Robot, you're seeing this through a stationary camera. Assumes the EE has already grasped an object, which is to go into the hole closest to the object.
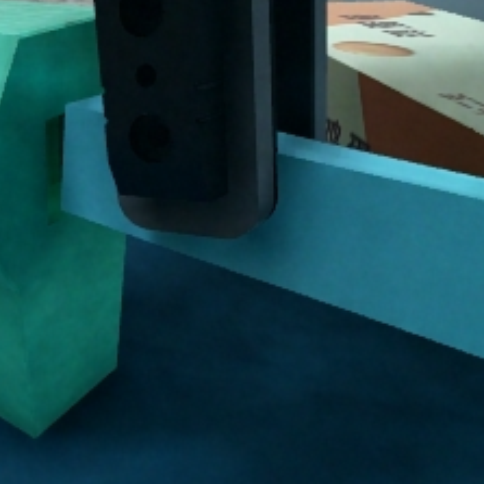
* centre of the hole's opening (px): (77, 160)
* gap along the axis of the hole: 4.2 mm
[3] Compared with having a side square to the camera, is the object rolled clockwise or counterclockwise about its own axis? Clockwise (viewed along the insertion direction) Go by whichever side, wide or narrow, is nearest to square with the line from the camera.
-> counterclockwise
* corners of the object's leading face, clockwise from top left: (65, 104), (122, 89), (114, 186), (60, 209)
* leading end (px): (92, 148)
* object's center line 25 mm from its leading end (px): (219, 184)
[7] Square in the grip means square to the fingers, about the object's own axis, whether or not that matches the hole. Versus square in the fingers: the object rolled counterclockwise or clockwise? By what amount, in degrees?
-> 2° counterclockwise
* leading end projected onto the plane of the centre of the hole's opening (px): (73, 143)
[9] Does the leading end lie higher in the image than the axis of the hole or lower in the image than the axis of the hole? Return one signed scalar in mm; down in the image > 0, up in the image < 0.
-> -2.9
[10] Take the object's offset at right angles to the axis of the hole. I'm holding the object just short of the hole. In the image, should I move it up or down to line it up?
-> down
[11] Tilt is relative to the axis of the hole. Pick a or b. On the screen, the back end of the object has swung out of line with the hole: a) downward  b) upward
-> a
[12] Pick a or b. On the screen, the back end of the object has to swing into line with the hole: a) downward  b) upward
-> b
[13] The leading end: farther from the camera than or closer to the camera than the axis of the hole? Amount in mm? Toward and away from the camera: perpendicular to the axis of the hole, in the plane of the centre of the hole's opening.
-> 2.5 mm closer
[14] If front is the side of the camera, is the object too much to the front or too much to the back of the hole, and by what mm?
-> Too much to the front, 2.5 mm.
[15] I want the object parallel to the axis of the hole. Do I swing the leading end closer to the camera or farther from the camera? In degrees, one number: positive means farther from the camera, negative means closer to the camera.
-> 0
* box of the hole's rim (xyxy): [45, 97, 105, 226]
